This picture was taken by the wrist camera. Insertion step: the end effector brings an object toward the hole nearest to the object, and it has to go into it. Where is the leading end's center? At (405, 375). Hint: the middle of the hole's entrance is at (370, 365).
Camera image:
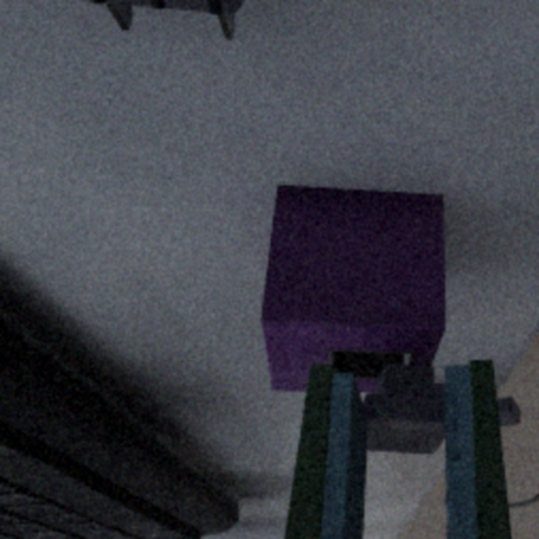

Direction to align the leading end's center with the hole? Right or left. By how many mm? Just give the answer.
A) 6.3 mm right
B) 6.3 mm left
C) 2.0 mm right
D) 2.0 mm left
B

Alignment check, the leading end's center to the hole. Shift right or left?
left

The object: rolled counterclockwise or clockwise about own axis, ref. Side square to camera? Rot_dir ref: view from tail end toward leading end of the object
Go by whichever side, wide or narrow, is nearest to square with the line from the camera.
clockwise

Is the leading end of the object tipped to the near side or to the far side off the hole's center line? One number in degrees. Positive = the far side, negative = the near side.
6

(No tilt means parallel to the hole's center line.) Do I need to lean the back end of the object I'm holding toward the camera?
No.

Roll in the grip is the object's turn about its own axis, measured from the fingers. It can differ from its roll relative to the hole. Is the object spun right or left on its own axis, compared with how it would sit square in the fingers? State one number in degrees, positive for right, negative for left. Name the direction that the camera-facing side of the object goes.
15

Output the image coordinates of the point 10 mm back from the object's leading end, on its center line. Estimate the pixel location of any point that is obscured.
(403, 429)

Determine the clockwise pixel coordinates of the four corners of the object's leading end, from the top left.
(385, 362), (434, 367), (423, 387), (376, 383)

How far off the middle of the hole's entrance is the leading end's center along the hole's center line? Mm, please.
1.8 mm

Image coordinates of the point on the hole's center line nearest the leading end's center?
(370, 375)

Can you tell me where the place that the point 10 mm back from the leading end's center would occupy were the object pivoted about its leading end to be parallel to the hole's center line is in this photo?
(404, 431)
